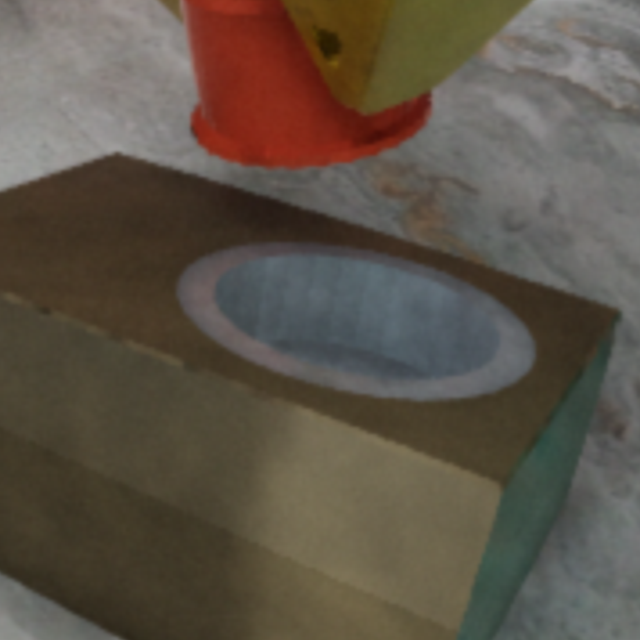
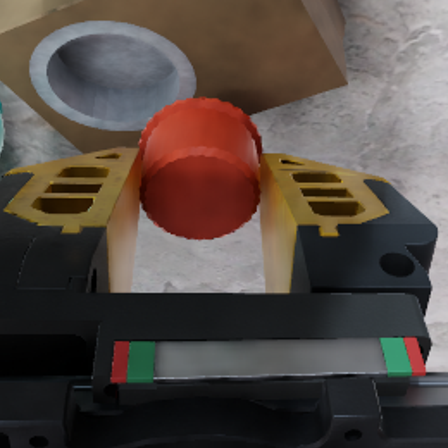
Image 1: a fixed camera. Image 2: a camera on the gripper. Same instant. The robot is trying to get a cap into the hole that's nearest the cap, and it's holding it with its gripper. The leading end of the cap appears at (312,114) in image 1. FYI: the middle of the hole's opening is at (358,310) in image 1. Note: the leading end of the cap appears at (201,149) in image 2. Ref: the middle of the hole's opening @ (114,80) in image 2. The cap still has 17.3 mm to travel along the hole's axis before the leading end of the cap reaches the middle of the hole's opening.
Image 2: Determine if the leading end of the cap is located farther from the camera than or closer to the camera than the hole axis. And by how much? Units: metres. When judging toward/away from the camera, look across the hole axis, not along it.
Farther, 0.0048 m
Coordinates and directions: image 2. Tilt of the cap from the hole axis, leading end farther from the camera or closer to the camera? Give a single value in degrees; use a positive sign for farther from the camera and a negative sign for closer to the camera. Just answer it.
18
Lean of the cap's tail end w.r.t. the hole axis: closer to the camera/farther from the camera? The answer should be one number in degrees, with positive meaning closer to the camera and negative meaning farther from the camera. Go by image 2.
18
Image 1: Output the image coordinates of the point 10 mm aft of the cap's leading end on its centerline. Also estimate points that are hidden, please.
(303,44)
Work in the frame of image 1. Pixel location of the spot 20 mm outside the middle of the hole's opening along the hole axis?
(387,151)
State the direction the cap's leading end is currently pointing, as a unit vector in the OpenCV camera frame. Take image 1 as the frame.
[0.21, 0.84, 0.51]
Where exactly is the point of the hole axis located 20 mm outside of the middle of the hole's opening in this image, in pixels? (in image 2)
(106,139)
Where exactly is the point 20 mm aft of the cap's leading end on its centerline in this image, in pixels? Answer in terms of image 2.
(200,196)
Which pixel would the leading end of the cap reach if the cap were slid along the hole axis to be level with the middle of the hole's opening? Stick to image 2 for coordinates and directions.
(203,100)
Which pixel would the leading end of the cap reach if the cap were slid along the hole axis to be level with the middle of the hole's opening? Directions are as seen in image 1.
(293,234)
